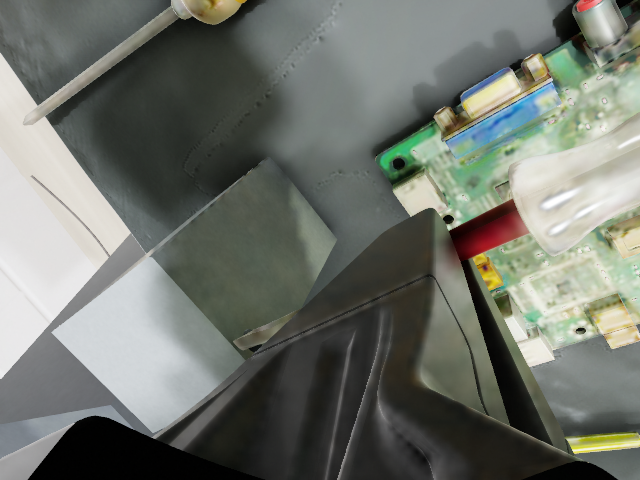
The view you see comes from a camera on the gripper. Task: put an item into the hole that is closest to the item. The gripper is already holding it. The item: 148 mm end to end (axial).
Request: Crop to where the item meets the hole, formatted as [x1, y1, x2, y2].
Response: [200, 290, 320, 410]
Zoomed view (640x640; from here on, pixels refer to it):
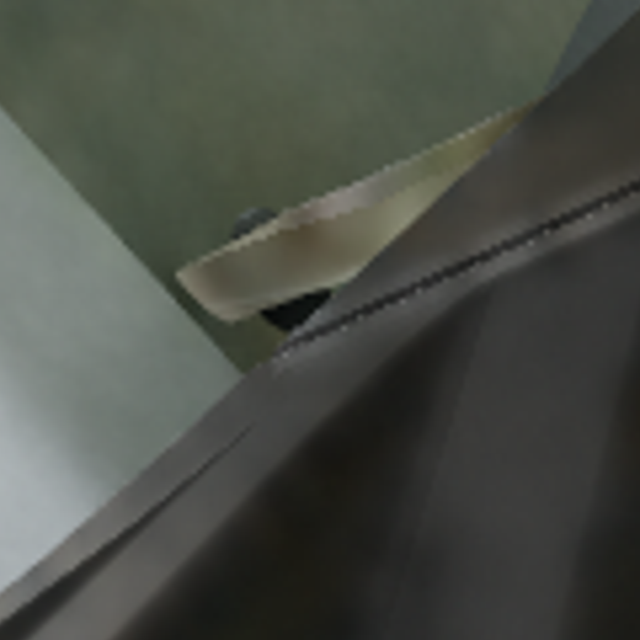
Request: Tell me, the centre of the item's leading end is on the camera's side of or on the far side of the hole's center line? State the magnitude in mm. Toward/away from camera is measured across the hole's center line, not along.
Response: camera's side, 6 mm
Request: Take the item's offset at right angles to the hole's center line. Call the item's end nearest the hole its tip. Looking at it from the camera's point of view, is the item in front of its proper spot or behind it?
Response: front
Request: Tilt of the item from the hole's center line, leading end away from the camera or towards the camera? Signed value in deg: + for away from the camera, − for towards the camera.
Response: 2
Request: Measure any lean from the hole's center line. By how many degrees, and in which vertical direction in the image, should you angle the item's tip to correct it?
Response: 3° down
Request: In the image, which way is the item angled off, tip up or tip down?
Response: Tip up
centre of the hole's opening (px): [281, 271]
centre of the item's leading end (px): [202, 298]
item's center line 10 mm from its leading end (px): [370, 223]
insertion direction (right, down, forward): [-0.75, 0.46, 0.48]
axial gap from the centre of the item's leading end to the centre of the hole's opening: 1 mm
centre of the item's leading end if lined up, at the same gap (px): [291, 266]
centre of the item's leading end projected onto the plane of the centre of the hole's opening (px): [192, 303]
